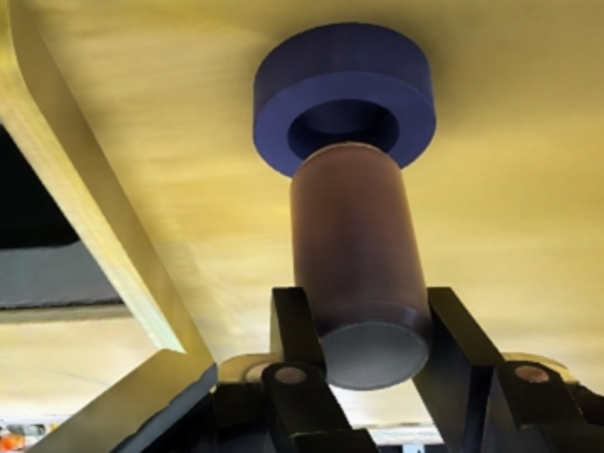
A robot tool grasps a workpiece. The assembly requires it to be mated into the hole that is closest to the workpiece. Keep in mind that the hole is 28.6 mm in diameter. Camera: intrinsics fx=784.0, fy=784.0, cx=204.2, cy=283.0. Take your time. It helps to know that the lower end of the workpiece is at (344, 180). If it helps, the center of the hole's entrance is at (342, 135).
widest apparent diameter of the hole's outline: 113 px
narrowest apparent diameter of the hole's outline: 69 px
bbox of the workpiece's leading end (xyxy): [293, 139, 396, 217]
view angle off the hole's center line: 52.4°
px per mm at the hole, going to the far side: 2.4
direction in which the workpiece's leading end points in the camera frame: [0.04, -0.74, 0.67]
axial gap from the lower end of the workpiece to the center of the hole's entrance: 15.9 mm
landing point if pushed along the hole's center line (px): (342, 128)

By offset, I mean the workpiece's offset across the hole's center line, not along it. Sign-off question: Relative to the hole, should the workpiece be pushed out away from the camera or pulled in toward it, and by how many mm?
Out away from the camera, 3.0 mm

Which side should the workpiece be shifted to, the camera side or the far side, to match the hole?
The far side, 3.0 mm.

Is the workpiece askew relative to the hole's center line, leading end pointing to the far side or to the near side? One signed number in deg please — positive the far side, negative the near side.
15.1

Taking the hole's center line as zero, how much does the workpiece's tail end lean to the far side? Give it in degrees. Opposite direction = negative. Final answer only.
-15.1

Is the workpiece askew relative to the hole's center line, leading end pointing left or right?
left

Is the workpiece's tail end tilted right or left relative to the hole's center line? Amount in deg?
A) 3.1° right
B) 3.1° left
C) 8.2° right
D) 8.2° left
A
